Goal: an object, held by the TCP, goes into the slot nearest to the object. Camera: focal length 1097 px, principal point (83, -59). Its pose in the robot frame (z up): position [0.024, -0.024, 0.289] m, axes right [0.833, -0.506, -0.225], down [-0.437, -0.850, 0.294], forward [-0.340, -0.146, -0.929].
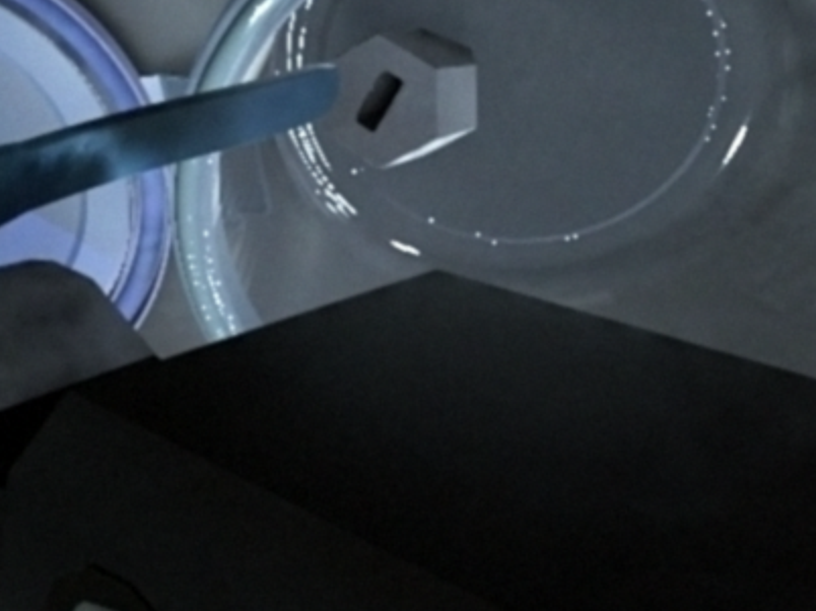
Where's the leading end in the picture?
(333, 86)
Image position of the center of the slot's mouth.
(378, 100)
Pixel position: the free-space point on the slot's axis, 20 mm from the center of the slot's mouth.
(346, 106)
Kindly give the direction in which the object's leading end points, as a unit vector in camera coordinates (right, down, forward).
[0.56, 0.01, 0.83]
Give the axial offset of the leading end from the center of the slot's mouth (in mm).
24.0
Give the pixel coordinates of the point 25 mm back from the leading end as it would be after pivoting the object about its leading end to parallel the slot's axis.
(283, 92)
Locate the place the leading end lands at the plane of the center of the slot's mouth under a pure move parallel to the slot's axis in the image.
(372, 82)
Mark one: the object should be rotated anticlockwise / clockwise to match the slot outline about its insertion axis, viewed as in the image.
clockwise
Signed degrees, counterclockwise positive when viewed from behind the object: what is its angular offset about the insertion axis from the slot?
+15
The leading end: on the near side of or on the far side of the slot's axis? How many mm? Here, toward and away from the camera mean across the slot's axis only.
0.5 mm to the far side
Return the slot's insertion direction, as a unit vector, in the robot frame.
[0.13, -0.46, -0.88]
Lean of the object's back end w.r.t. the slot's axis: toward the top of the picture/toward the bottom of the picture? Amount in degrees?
3° down
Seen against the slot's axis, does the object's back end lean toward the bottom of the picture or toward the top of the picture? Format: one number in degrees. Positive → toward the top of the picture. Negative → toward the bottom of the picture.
-3
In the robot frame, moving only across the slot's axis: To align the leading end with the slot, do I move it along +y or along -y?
-y
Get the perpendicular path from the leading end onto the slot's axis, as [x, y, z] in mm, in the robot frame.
[-0.5, -3.5, 1.7]
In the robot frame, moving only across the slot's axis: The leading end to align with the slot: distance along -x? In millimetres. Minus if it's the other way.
+0.5
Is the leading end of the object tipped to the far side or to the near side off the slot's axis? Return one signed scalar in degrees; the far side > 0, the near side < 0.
-2
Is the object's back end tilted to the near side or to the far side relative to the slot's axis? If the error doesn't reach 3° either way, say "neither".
neither
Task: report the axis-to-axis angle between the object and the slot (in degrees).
4
